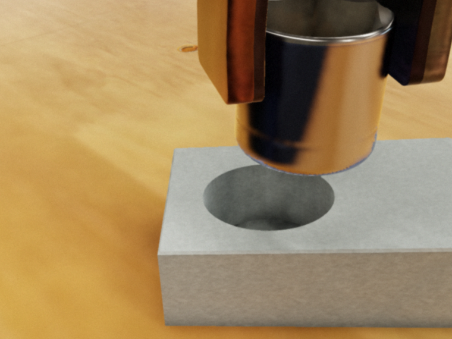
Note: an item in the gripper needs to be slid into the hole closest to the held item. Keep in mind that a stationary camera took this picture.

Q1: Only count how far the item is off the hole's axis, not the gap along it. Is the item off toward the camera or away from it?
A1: toward

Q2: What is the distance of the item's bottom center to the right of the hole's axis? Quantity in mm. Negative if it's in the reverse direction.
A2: 7.4

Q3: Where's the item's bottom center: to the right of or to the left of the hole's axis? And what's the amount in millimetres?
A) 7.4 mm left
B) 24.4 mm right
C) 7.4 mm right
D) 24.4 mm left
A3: C

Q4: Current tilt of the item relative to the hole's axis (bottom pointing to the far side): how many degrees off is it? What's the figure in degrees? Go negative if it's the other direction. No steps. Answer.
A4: 3

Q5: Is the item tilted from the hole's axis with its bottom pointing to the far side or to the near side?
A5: far side

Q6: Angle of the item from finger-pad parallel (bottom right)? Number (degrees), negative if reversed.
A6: -1

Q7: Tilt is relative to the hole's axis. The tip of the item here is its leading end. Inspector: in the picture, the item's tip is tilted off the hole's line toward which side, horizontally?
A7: Left

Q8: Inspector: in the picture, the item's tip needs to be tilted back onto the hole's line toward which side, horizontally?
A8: Right

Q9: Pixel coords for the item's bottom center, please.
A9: [302, 144]

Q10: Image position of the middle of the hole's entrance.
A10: [267, 194]

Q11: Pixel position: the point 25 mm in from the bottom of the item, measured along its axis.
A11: [315, 25]

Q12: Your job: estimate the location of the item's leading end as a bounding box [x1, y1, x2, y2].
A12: [235, 113, 372, 180]

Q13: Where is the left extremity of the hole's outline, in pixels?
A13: [202, 194]

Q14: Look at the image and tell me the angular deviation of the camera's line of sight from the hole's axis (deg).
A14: 59°

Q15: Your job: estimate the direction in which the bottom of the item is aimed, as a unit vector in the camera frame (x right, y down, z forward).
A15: [0.05, 0.85, 0.53]

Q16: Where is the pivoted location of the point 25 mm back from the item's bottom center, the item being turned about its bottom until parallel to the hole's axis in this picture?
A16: [303, 23]

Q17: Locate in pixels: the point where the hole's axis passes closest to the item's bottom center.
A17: [265, 116]

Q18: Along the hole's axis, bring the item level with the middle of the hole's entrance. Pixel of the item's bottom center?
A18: [301, 228]

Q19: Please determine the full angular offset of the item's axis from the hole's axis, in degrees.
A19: 6°
